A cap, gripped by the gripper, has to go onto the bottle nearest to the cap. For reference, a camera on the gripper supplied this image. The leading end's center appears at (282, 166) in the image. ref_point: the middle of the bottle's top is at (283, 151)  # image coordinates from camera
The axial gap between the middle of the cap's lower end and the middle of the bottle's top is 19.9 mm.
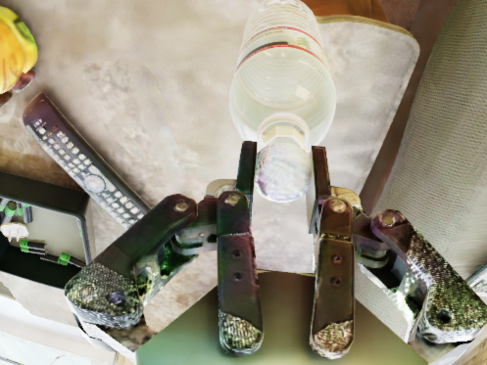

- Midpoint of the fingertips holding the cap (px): (281, 159)
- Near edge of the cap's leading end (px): (281, 142)
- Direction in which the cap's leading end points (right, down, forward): [-0.01, -0.55, 0.84]
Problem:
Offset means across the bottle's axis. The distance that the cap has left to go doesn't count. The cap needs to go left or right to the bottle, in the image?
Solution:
Right
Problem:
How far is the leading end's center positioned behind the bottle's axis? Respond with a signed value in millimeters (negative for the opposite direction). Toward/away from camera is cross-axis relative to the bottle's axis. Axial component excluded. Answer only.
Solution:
-5.9
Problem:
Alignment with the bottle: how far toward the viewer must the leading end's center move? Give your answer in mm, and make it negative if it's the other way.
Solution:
-5.9
